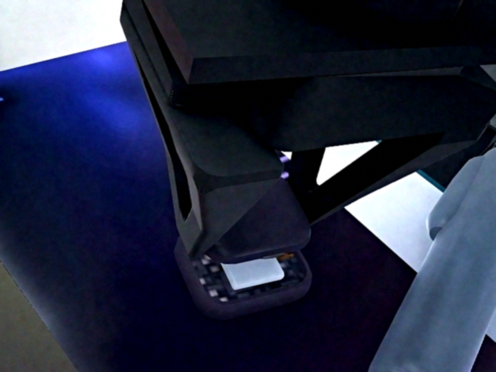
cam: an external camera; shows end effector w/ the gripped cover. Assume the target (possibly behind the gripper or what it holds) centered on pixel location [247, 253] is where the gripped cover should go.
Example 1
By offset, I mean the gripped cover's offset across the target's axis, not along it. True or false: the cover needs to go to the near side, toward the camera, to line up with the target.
True
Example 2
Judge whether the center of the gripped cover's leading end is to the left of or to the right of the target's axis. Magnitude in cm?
0.44 cm left
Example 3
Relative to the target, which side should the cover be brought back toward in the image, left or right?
Right
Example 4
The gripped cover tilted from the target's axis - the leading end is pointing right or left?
Left
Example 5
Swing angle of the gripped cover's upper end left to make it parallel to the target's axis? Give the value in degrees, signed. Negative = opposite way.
4.4
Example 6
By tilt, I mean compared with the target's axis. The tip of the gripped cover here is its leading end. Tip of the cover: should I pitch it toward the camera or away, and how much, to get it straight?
Toward, 4.8°
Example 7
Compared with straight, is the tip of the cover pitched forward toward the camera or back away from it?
The tip is pitched back away from the camera.
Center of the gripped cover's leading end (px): [246, 216]
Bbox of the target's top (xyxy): [209, 223, 286, 286]
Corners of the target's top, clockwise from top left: [209, 232], [259, 223], [286, 274], [234, 286]
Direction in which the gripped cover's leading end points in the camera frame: [-0.26, 0.63, 0.73]
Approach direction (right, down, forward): [-0.21, 0.71, 0.67]
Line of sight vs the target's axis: 41.7 degrees
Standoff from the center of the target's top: 0.98 cm
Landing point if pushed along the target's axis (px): [240, 234]
